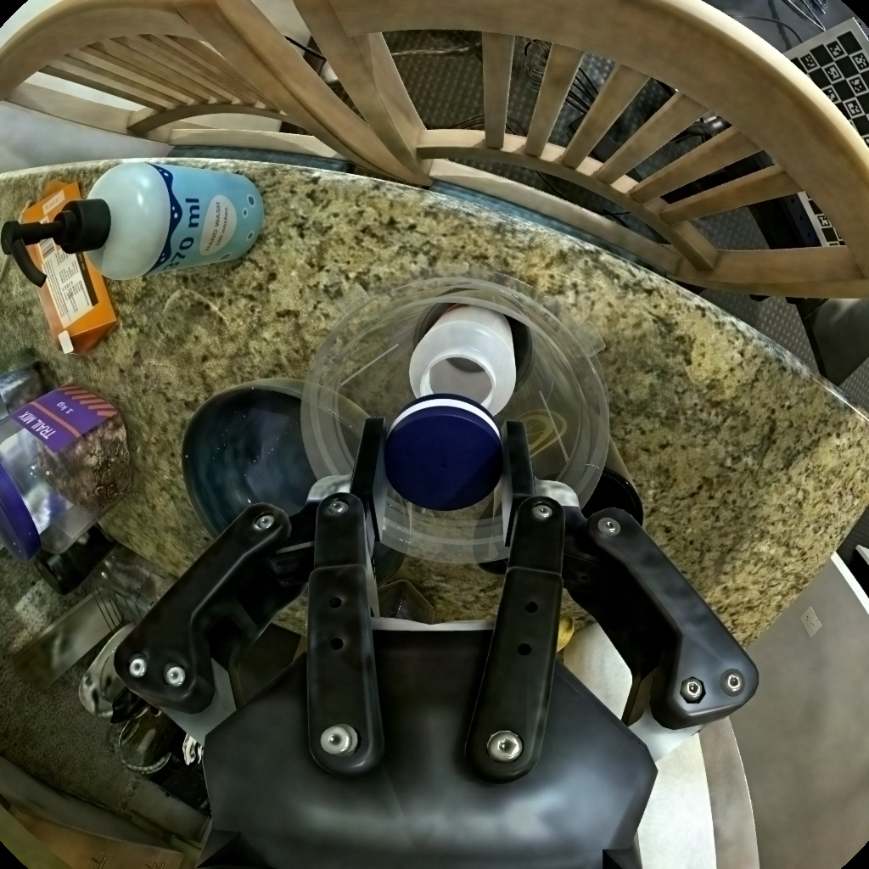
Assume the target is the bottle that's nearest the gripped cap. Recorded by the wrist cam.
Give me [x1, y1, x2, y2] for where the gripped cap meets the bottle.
[300, 290, 510, 500]
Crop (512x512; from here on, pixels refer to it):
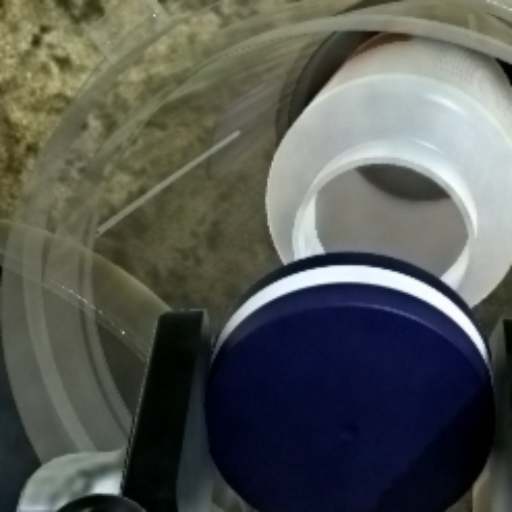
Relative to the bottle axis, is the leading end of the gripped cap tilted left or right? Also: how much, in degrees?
Left, 7°
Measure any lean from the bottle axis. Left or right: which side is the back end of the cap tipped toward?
Right
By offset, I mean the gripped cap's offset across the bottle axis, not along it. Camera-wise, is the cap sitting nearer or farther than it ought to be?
farther
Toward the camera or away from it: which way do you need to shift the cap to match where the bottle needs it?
Toward
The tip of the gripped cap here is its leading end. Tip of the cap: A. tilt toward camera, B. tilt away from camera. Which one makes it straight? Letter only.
B
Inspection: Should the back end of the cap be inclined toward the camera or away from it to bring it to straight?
The back end should be inclined 4° toward the camera.
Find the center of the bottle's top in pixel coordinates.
(383,246)
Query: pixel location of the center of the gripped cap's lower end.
(351,376)
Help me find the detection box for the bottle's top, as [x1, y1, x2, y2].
[292, 155, 476, 330]
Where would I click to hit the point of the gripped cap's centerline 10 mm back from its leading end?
(349,417)
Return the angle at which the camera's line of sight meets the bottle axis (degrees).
21°
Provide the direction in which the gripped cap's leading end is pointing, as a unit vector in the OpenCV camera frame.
[0.05, -0.53, 0.85]
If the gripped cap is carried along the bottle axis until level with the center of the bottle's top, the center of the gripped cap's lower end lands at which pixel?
(377,285)
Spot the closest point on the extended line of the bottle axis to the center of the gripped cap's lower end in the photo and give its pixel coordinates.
(357,329)
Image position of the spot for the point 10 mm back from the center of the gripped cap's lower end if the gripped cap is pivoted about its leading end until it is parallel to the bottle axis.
(341,410)
